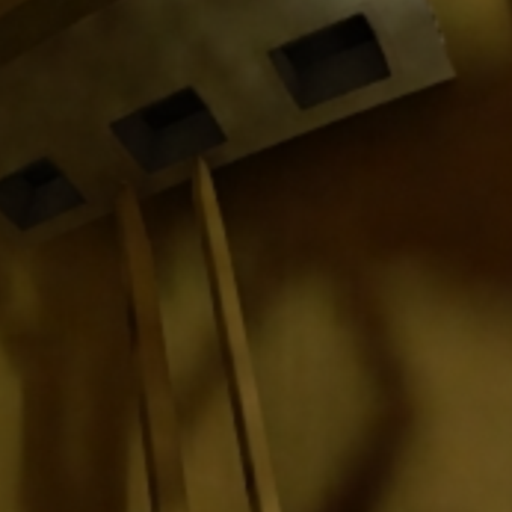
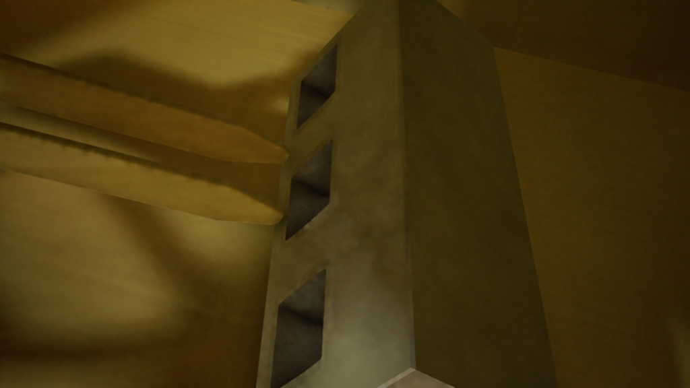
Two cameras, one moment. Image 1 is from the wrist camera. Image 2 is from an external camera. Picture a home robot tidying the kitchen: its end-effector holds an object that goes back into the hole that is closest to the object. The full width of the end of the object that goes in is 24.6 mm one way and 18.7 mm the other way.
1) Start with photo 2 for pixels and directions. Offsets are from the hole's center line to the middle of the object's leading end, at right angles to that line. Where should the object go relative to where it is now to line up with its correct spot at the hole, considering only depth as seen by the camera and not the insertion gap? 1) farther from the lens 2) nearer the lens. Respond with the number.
2
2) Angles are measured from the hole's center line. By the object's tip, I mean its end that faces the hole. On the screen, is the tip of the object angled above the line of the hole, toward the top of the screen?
Yes
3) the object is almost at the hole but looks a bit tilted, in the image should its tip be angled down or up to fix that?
its tip should be angled down.
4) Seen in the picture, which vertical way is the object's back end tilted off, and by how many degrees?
Down, 13°
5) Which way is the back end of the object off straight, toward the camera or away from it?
Away from the camera, by 7°.
